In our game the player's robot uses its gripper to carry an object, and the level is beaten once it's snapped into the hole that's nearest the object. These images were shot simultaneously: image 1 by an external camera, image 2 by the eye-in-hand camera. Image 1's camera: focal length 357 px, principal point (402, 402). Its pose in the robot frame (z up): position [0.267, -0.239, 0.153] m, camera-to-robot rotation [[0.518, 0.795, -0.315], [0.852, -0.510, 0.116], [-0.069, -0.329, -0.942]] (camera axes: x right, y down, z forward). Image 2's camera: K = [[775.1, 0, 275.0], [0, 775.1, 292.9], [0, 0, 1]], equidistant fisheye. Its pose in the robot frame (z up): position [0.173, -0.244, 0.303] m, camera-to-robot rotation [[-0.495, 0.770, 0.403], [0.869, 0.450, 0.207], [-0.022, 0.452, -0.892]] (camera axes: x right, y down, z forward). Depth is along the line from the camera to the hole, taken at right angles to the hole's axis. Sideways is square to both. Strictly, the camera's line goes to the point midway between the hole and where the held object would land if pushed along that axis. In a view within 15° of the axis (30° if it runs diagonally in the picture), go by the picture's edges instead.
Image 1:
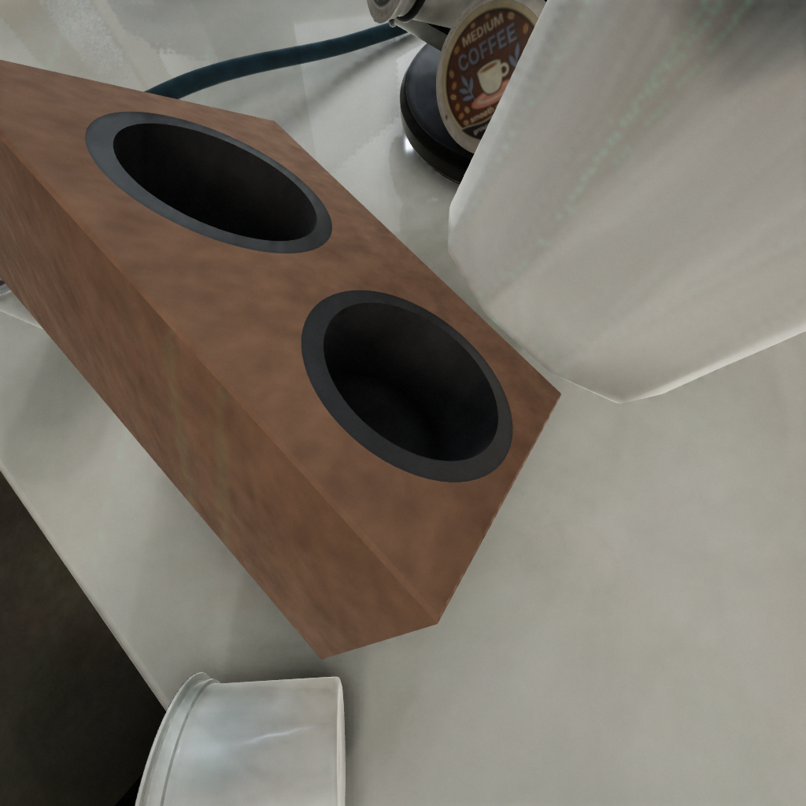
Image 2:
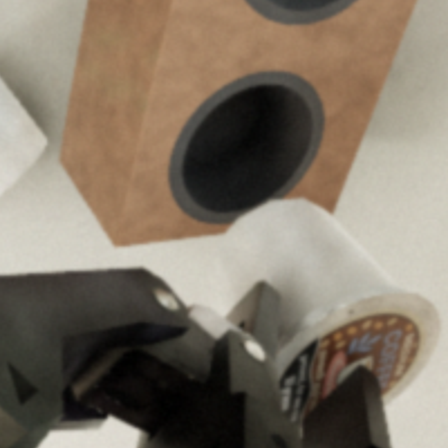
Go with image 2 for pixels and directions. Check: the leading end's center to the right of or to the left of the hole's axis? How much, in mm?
left, 15 mm
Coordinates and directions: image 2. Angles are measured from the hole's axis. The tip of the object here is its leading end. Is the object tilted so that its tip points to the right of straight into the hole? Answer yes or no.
yes
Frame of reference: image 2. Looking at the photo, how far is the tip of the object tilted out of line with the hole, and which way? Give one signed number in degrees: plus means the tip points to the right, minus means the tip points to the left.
5°
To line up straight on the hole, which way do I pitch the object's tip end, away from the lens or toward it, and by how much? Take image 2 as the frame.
Toward the lens, 4°
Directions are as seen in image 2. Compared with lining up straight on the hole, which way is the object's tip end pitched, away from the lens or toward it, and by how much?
Away from the lens, 4°
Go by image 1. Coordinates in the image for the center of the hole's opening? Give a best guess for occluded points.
(419, 372)
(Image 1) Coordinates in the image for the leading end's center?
(556, 292)
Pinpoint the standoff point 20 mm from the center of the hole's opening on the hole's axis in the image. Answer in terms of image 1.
(471, 307)
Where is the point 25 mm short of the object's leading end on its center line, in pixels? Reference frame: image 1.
(771, 79)
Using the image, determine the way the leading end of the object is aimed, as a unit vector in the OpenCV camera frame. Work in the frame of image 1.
[-0.43, 0.51, 0.75]
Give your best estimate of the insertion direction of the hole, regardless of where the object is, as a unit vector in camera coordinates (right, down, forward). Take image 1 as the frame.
[-0.48, 0.58, 0.66]
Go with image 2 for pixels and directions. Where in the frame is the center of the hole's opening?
(249, 151)
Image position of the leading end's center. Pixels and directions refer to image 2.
(270, 251)
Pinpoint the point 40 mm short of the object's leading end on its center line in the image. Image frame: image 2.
(340, 355)
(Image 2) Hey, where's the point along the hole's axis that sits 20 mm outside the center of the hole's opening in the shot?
(285, 187)
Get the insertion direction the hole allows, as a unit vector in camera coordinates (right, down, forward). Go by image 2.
[-0.53, -0.63, 0.57]
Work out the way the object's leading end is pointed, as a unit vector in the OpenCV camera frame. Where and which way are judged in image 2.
[-0.42, -0.66, 0.62]
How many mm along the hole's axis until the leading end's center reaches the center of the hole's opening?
35 mm
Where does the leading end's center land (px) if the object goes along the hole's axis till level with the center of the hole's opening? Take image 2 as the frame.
(210, 181)
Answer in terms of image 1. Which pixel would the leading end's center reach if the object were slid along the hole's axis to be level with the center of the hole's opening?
(426, 425)
